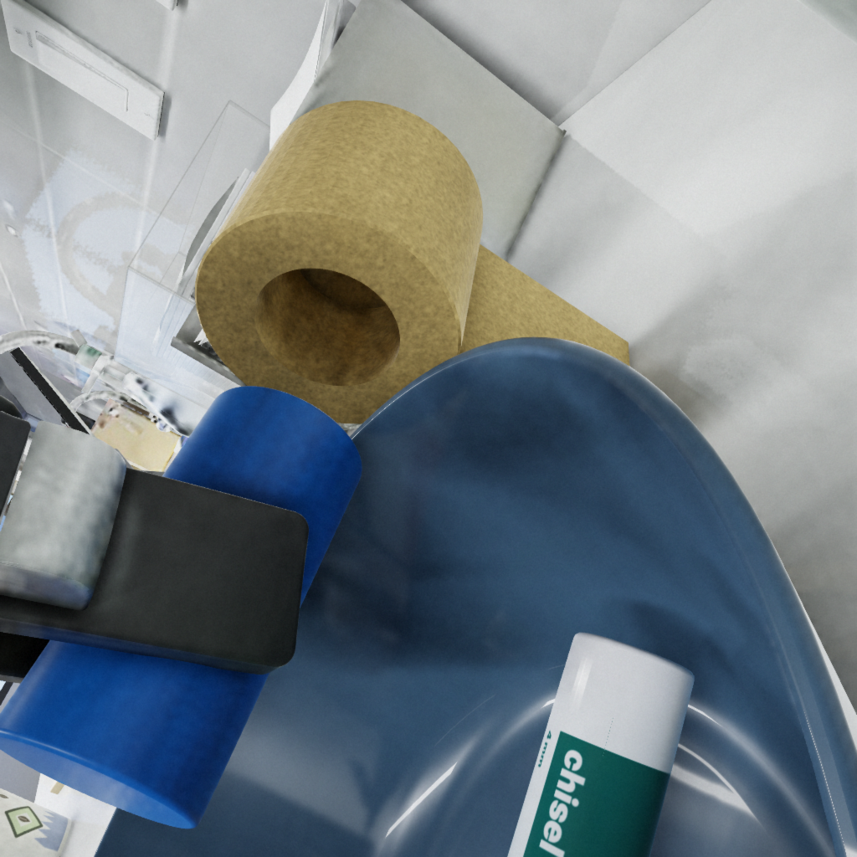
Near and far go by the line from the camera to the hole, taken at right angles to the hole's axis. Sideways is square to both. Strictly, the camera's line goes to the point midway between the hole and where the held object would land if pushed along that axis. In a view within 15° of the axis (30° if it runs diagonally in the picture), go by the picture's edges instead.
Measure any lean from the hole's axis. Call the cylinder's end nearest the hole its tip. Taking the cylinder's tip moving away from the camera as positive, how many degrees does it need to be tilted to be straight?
6°
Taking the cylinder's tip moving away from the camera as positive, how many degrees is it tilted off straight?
-6°
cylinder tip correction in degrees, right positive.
-7
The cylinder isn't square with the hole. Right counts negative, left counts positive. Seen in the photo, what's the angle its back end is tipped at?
7°
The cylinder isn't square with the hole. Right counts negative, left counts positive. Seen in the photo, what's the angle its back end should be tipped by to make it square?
-7°
